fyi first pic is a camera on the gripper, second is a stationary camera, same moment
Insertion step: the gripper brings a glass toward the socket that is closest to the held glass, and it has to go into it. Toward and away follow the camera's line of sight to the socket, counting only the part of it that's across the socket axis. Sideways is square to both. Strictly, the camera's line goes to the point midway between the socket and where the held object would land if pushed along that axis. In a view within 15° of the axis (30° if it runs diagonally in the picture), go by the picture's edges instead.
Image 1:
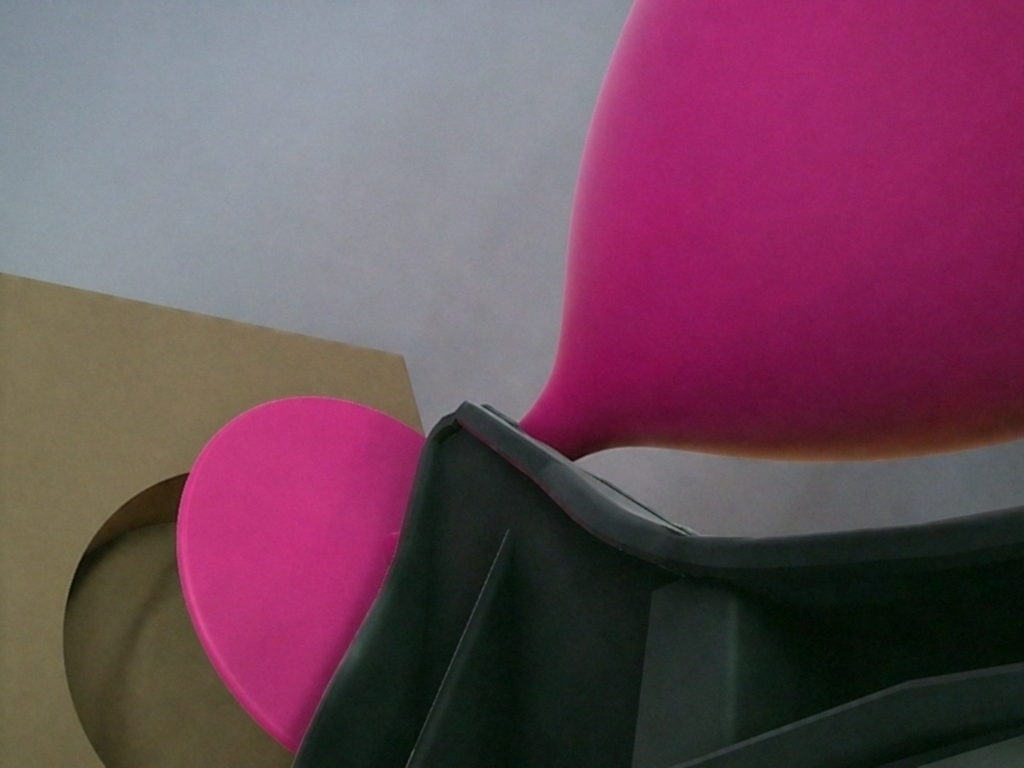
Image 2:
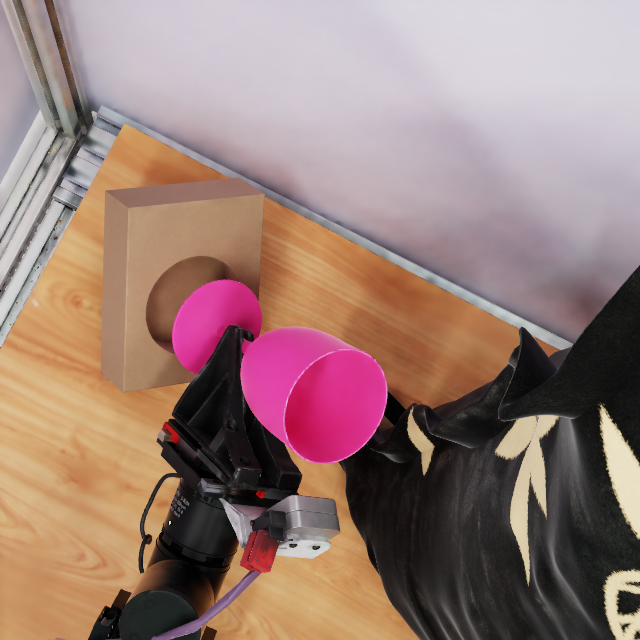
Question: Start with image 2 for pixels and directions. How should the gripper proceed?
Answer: Swing the glass's tail end 3° down in the image, pivoting on its leading end. Move the glass 2.1 mm up in the image and 3.3 mm towards the camera. Then push it straight in.
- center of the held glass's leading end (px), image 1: (377, 577)
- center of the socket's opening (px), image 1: (271, 640)
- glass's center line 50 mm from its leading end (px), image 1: (564, 424)
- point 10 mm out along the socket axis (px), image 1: (295, 620)
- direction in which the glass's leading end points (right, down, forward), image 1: [-0.64, 0.57, 0.52]
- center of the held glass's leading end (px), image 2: (216, 327)
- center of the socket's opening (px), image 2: (194, 306)
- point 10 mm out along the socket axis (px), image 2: (199, 310)
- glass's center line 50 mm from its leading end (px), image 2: (250, 349)
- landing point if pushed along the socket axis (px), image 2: (195, 310)
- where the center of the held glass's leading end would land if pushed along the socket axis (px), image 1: (279, 658)

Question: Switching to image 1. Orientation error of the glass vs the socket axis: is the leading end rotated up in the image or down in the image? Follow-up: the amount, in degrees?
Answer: 0°

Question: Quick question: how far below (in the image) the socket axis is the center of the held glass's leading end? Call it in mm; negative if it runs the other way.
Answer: +3.7
